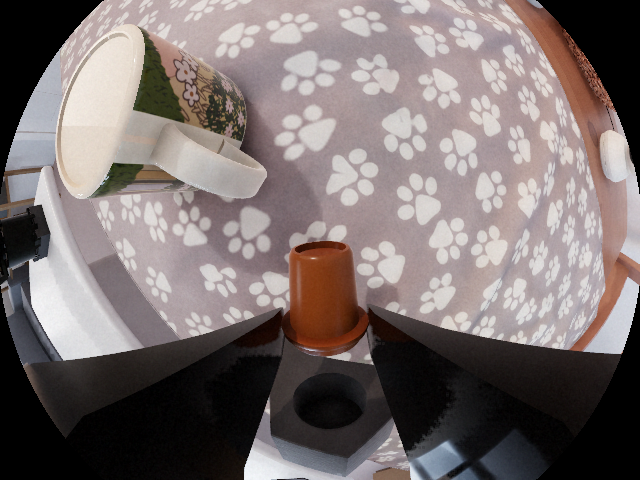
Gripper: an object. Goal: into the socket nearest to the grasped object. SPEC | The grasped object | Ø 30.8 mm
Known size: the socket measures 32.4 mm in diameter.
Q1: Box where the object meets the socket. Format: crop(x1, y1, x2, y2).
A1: crop(220, 220, 480, 480)
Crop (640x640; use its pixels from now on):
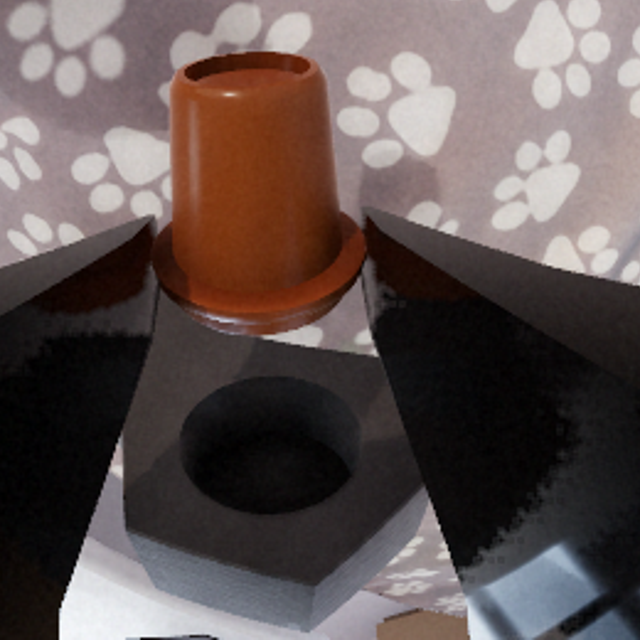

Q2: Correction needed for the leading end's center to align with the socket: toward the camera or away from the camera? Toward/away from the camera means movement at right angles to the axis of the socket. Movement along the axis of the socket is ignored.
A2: toward

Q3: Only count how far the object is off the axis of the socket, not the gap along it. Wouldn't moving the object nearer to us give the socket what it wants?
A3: Yes

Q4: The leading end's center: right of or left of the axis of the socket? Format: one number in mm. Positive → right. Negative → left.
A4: -0.4

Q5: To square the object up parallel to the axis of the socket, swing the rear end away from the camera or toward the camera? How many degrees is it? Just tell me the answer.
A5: toward, 1°

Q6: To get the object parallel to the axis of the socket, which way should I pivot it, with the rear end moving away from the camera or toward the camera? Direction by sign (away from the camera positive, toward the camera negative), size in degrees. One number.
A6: -1
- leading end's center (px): (260, 278)
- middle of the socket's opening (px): (270, 439)
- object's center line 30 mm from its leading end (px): (248, 86)
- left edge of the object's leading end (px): (170, 281)
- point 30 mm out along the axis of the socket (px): (265, 322)
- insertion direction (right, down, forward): [0.05, 0.97, 0.24]
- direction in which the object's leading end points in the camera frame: [0.06, 0.97, 0.22]
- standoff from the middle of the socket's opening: 34.4 mm
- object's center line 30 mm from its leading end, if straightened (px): (250, 87)
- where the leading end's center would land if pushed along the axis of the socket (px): (267, 418)
